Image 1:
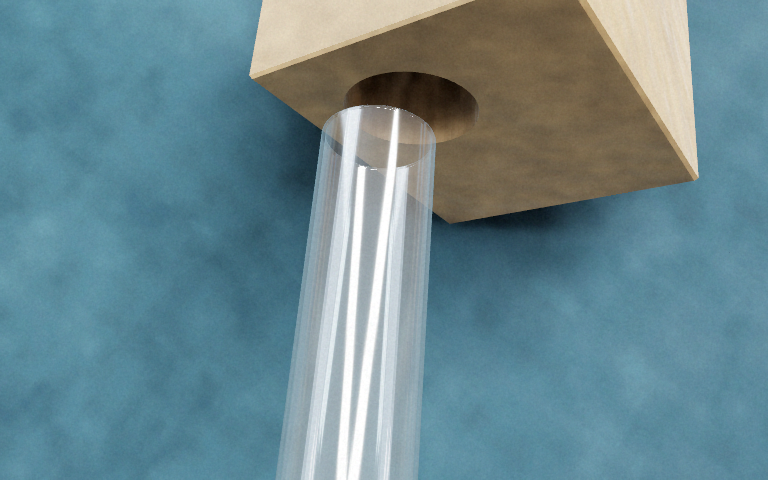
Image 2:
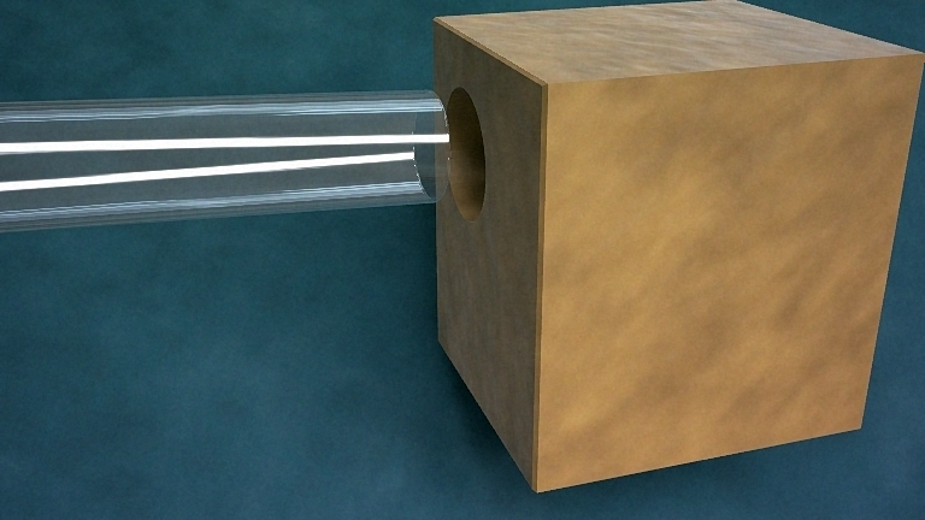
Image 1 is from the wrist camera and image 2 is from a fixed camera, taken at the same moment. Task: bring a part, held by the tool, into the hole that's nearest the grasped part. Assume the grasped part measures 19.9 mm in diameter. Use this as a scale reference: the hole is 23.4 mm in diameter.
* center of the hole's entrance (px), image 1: [411, 110]
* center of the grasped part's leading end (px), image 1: [378, 138]
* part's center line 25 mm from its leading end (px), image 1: [366, 268]
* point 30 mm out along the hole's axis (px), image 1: [396, 275]
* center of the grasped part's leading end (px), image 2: [431, 146]
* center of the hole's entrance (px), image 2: [464, 155]
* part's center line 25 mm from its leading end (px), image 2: [292, 153]
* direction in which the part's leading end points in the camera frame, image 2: [0.93, -0.09, 0.35]
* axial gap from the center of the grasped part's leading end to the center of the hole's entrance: 4.0 mm
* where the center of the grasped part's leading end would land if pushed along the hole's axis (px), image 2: [453, 144]
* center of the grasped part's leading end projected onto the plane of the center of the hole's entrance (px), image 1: [380, 118]
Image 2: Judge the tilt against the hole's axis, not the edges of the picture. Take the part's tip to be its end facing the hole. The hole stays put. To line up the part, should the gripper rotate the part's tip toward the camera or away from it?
Rotate the tip 4° toward the camera.
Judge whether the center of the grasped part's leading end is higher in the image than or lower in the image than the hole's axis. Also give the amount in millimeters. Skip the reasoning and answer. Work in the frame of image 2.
higher, 2.0 mm
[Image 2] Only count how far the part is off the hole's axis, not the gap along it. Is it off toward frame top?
Yes
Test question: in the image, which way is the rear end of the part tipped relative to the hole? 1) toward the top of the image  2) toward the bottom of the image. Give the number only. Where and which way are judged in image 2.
1
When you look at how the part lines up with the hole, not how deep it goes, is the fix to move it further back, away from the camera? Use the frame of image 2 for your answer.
No
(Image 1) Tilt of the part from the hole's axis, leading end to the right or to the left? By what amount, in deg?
left, 1°
